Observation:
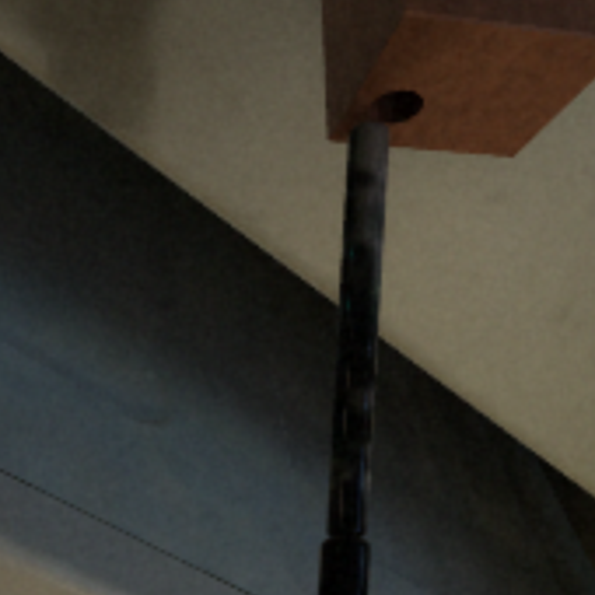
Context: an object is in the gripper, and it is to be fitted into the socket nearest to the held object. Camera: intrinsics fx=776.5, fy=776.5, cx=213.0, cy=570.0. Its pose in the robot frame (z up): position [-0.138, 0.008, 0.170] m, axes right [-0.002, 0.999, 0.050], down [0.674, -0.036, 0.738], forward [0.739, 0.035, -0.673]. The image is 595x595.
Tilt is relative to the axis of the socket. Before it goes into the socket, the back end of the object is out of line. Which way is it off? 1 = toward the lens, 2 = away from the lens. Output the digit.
2
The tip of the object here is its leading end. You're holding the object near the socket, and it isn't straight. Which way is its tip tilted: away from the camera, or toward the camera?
toward
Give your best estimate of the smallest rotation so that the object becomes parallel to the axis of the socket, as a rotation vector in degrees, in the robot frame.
[-3, -5, 3]
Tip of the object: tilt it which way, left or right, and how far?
6° to the left
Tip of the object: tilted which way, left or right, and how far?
6° to the right
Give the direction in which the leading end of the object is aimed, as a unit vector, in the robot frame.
[-0.71, 0.08, -0.70]
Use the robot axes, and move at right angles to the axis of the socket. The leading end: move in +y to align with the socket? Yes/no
yes
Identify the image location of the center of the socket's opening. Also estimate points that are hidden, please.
(395, 107)
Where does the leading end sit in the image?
(369, 128)
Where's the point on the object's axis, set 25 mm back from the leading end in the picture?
(362, 253)
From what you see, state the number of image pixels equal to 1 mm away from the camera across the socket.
3.0
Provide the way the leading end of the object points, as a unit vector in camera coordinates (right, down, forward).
[0.05, -1.00, -0.05]
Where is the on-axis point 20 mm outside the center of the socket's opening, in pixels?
(400, 204)
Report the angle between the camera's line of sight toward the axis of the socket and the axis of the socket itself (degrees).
59
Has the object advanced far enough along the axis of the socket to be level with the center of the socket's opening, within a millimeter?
no
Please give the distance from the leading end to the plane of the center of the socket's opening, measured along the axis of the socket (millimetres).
4
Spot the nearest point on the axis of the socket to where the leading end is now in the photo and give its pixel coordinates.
(396, 125)
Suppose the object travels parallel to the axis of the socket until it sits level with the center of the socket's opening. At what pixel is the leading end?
(368, 111)
